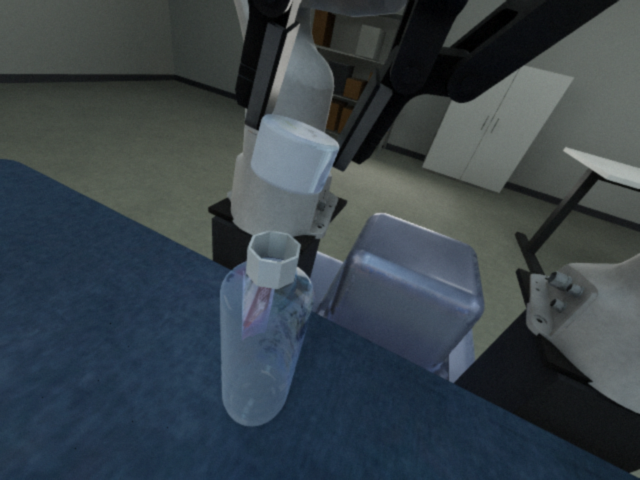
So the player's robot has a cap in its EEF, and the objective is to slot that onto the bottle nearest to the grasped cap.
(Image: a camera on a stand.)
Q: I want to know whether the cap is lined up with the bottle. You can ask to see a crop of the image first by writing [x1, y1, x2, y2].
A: [160, 70, 380, 290]
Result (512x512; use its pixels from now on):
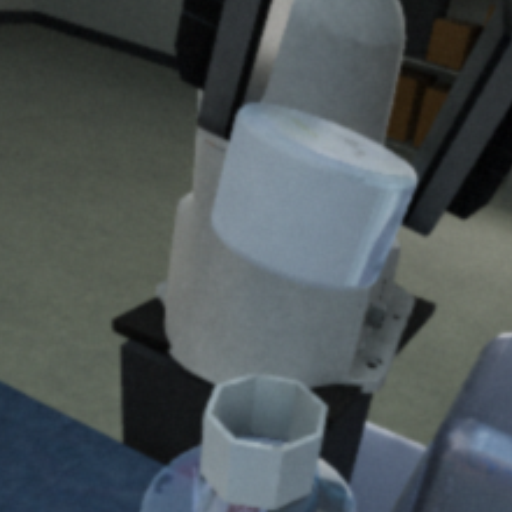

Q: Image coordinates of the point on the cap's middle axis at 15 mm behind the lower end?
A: [321, 174]

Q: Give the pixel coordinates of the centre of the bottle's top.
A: [267, 408]

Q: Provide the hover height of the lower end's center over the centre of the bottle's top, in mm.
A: 36.9

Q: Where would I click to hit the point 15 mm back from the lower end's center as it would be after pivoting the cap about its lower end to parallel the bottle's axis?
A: [307, 172]

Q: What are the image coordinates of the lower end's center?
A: [296, 250]

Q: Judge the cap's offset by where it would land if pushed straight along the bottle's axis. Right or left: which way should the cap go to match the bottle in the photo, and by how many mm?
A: Left, 1.1 mm

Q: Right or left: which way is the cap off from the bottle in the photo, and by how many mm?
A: Right, 1.1 mm

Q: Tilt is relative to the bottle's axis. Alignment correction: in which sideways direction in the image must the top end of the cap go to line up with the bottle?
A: Left

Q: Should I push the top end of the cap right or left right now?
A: Left

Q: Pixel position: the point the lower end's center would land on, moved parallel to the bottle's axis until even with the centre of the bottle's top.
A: [273, 402]

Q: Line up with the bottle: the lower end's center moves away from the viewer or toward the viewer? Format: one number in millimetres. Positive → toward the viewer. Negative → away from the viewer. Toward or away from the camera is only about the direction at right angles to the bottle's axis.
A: 2.6

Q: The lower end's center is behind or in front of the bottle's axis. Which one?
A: Behind

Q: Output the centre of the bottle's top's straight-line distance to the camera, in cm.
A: 14.3 cm
